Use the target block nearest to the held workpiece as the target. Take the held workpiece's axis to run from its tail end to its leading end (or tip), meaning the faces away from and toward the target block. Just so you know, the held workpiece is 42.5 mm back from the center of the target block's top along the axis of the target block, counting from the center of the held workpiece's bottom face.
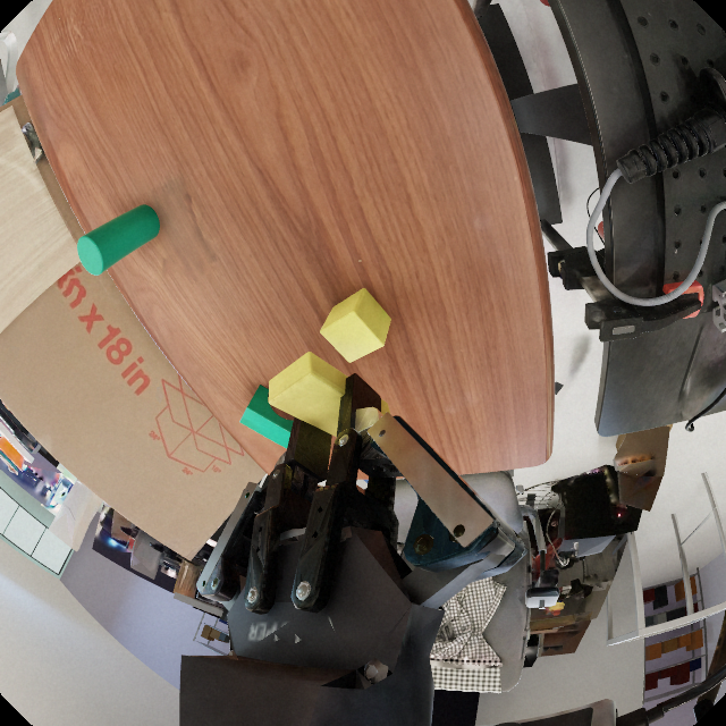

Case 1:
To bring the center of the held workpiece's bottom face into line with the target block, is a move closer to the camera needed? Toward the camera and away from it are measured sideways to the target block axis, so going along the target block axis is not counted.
yes

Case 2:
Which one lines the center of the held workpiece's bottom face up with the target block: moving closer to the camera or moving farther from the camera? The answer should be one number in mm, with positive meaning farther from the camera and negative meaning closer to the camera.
-2

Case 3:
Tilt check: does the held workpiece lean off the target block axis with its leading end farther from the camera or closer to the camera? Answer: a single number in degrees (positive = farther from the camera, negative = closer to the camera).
0

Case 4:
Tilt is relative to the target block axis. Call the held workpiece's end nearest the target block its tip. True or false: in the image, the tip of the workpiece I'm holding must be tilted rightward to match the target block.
True

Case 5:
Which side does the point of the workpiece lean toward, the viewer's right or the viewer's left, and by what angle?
The viewer's left, 21°

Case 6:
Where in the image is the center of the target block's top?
(351, 339)

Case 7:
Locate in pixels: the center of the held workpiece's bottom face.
(331, 392)

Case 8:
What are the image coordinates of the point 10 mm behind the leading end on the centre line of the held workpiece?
(333, 408)

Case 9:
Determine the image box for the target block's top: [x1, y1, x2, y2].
[318, 310, 384, 364]

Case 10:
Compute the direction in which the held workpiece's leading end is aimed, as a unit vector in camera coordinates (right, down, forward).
[-0.14, -0.74, 0.66]

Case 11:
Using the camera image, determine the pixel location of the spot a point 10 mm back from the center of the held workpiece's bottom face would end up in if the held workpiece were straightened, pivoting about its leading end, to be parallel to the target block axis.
(326, 406)
